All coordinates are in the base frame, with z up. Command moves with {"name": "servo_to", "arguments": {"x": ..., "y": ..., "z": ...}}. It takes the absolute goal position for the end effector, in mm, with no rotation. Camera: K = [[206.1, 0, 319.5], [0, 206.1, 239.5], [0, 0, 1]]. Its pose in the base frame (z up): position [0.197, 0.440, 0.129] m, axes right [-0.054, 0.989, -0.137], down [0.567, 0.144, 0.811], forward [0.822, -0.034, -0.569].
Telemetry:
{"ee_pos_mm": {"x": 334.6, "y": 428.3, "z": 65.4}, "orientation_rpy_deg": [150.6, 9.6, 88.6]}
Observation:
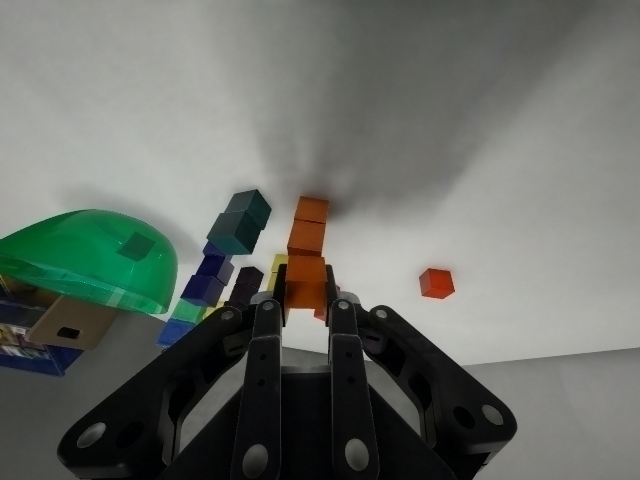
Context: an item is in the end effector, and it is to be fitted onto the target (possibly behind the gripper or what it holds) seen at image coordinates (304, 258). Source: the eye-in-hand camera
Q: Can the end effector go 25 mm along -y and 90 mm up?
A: {"name": "servo_to", "arguments": {"x": 334.6, "y": 403.3, "z": 155.4}}
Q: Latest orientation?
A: [150.6, 9.6, 88.6]
